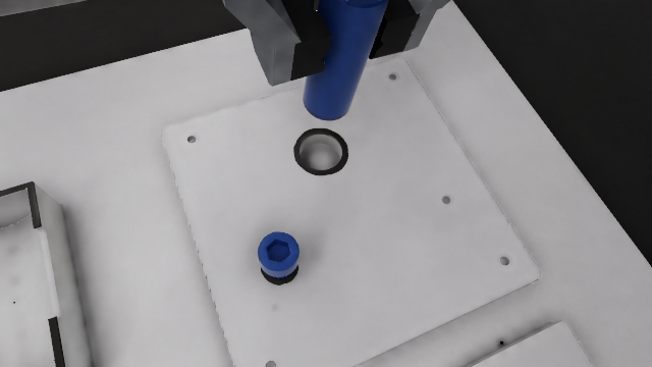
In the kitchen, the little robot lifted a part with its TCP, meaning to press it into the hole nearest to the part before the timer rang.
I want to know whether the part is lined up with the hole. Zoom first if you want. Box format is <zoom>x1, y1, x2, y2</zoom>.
<zoom>220, 0, 470, 250</zoom>
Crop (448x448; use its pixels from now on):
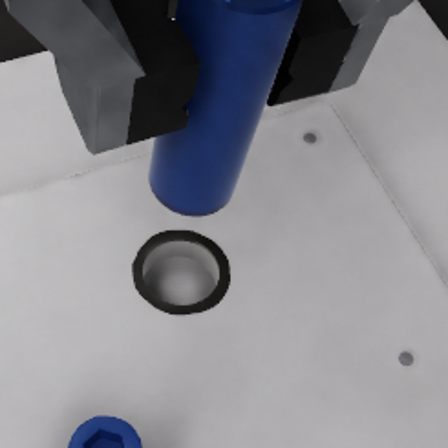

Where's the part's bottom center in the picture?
(191, 180)

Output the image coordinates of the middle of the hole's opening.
(181, 271)

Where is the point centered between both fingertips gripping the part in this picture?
(204, 91)

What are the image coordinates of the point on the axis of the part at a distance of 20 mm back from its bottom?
(209, 111)

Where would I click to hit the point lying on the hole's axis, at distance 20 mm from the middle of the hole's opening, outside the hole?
(186, 220)

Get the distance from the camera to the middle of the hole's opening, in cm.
17.4 cm

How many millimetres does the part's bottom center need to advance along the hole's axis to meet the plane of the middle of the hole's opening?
33.1 mm

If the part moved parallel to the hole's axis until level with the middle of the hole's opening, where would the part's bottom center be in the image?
(181, 270)

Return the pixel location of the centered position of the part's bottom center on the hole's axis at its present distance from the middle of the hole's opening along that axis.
(191, 181)

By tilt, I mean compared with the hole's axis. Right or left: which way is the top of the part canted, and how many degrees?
Right, 5 degrees

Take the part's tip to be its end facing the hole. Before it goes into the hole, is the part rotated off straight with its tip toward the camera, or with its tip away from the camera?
It's rotated with its tip away from the camera.
